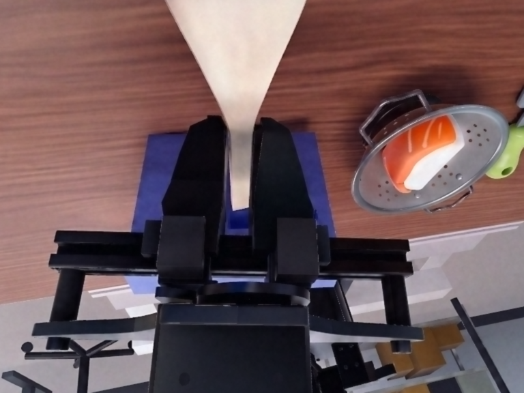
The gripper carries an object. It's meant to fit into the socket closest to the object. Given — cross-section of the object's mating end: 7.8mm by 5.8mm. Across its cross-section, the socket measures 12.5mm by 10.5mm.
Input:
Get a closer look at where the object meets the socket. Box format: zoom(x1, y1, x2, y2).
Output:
zoom(210, 140, 310, 240)
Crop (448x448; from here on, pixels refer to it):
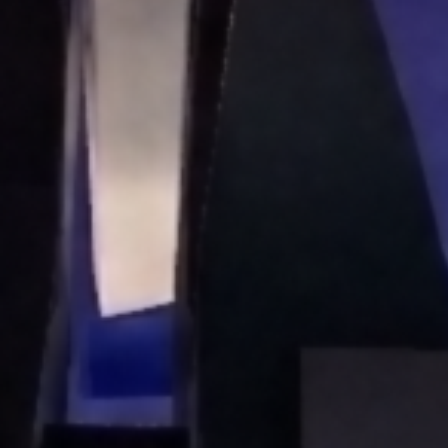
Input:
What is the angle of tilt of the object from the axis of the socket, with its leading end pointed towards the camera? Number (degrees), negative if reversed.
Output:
-14
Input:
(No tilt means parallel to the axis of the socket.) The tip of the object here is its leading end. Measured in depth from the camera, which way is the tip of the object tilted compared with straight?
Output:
Away from the camera
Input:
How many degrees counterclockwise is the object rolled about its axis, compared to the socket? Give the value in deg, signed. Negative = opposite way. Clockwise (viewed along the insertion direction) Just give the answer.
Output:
8
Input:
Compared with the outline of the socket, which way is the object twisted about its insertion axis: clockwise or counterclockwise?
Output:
It's twisted counterclockwise.
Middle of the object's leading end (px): [133, 288]
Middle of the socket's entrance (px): [134, 357]
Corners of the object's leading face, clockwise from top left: [93, 269], [164, 258], [173, 307], [101, 318]
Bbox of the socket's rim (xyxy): [76, 316, 193, 399]
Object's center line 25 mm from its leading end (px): [130, 183]
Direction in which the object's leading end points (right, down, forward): [-0.04, 0.40, 0.91]
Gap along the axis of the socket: 12.8 mm
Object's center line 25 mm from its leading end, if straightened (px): [130, 127]
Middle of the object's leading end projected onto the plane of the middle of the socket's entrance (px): [135, 357]
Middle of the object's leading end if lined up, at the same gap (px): [132, 288]
